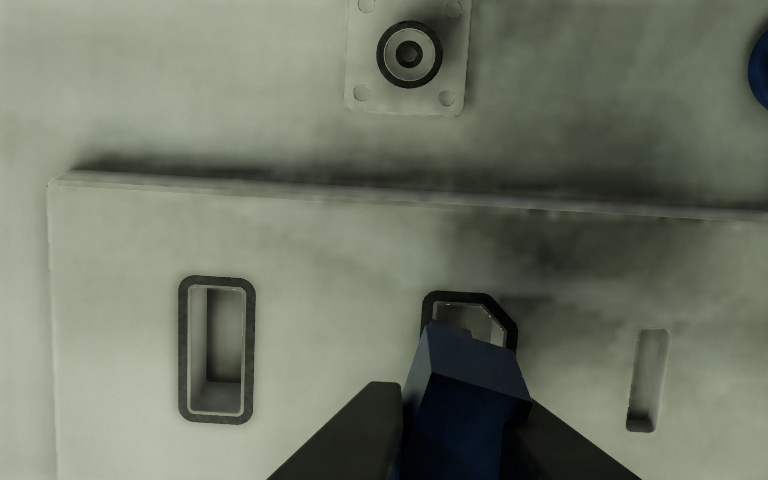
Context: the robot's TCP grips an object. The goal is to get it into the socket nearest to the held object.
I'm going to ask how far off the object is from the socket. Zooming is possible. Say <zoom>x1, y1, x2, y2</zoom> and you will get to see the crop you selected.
<zoom>340, 220, 600, 480</zoom>
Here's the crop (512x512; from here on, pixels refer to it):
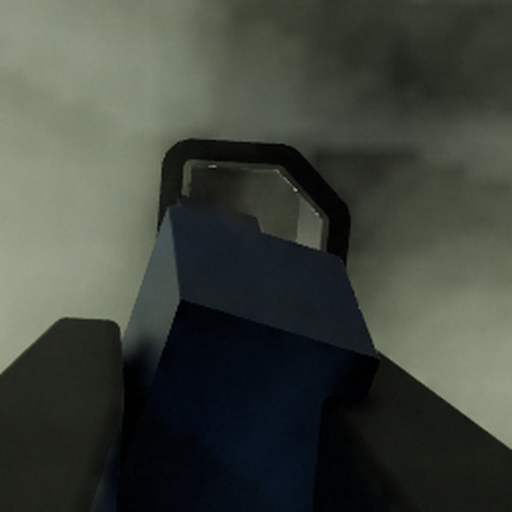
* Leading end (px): (195, 312)
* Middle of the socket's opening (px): (246, 288)
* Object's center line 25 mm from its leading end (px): (221, 475)
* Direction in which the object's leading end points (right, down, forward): [0.00, -0.23, 0.97]
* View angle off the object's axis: 23 degrees
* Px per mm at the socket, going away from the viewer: 12.4
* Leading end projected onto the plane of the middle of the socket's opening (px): (194, 299)
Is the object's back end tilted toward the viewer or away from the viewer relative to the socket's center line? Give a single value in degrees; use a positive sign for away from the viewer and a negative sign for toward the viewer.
-1
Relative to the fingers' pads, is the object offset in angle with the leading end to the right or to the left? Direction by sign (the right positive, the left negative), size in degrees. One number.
0
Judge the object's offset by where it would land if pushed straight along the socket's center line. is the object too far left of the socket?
yes
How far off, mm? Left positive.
4.1 mm
